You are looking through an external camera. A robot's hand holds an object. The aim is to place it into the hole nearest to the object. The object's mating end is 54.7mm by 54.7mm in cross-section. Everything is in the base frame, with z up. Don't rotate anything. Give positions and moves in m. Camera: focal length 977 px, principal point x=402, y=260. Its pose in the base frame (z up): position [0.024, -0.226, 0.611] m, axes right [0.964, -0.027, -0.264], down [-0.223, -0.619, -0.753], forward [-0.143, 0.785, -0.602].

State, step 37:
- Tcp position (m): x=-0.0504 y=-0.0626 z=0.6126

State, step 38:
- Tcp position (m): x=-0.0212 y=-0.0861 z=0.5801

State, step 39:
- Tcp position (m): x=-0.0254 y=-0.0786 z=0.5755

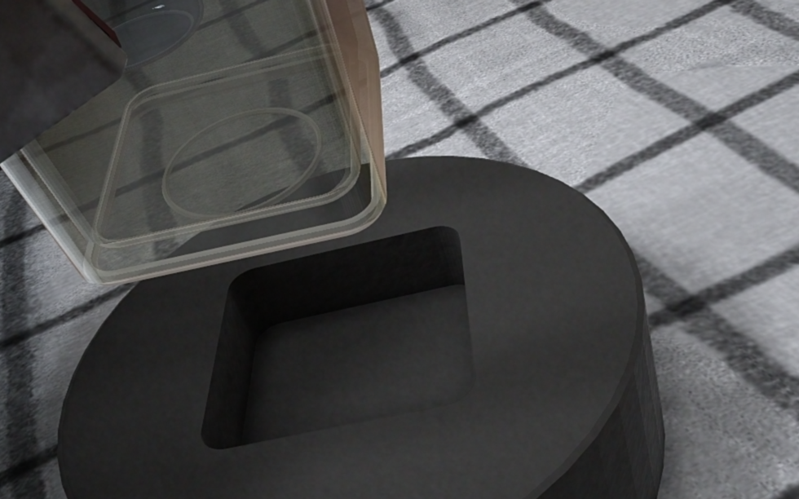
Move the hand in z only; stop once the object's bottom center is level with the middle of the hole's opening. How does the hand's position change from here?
x=0.0000 y=0.0000 z=-0.0447
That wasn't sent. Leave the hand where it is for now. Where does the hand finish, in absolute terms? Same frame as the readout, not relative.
x=-0.0254 y=-0.0786 z=0.5755
